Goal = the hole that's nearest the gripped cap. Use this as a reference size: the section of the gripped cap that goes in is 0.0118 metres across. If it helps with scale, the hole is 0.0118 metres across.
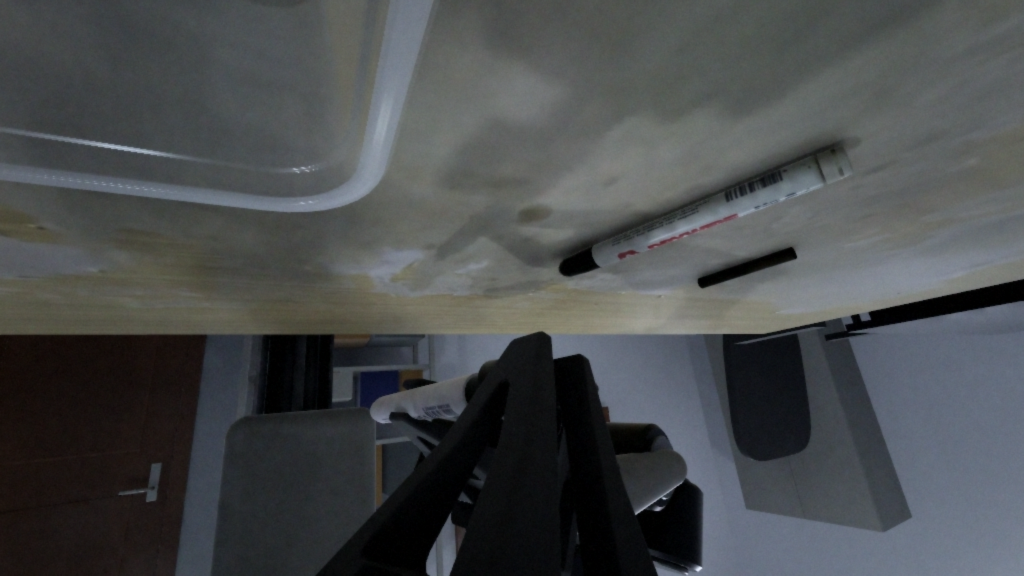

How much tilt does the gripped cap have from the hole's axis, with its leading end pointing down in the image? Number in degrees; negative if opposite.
-6
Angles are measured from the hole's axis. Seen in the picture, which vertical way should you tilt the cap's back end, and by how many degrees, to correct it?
Up, 6°
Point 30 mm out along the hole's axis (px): [533, 383]
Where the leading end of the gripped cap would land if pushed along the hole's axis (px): [478, 380]
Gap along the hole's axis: 8.7 mm
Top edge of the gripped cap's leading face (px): [490, 360]
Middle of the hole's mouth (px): [480, 392]
